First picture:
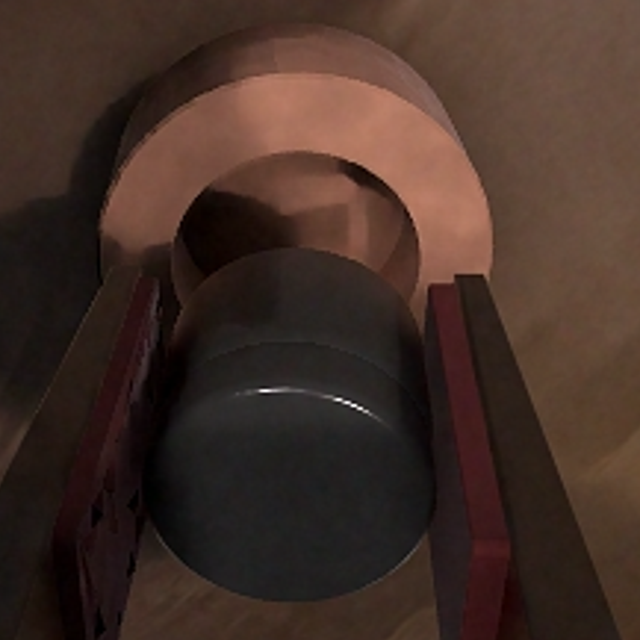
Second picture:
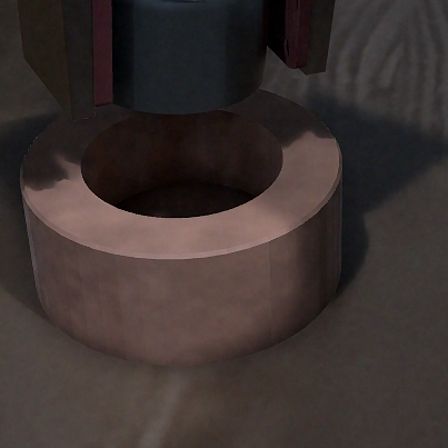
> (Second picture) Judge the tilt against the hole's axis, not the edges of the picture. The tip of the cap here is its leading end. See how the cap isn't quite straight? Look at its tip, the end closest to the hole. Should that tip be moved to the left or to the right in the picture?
Right
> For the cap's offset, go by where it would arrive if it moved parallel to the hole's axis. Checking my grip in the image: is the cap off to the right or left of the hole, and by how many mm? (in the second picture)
Left, 1 mm
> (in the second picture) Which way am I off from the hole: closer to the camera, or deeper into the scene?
Deeper into the scene.
